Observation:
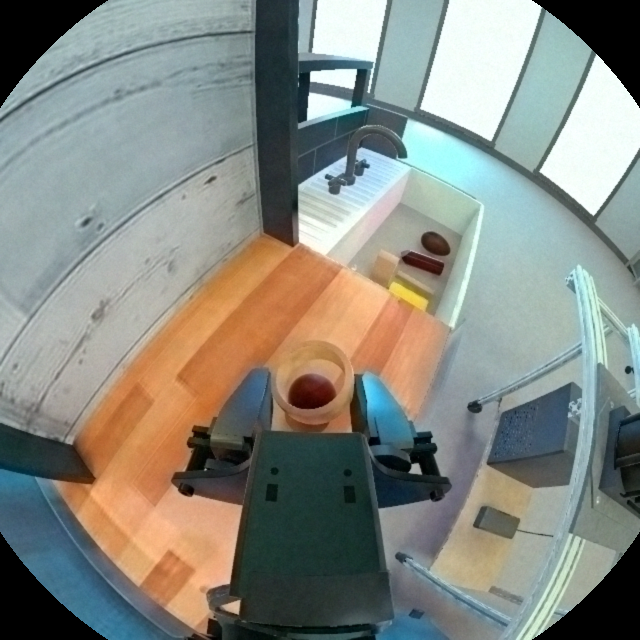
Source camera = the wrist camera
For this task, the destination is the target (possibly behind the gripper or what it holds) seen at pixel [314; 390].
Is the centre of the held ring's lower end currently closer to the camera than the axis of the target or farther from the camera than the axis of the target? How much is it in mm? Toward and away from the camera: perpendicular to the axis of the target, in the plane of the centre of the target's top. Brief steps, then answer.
Leading end at (316, 387), target at (314, 390)
Gap along the axis ≈ 9.8 mm
Pushed straight on, it lands at (314, 392)
Its miss has a component of 1.0 px closer to the camera
Scale that way ≈ 1.7 px/mm
Offset = 1.0 / 1.7 = 0.6 mm
Final answer: 0.6 mm closer
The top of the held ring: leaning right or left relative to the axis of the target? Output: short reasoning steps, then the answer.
Leading end at (316, 387)
10 mm back along its center line: (312, 380)
If it were straight, that would be at (317, 382)
The difference has a component of 5.8 px left
At about 2.03 px/mm, that's 5.8 / 2.03 = 2.9 mm
Its top leans asin(2.9 / 10) = 17° that way, so its leading end points right
Final answer: left
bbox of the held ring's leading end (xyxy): [279, 353, 354, 424]
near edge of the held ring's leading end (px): (305, 423)
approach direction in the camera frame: [-0.09, 0.50, 0.86]
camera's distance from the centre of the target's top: 15.1 cm
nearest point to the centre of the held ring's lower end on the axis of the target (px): (315, 386)
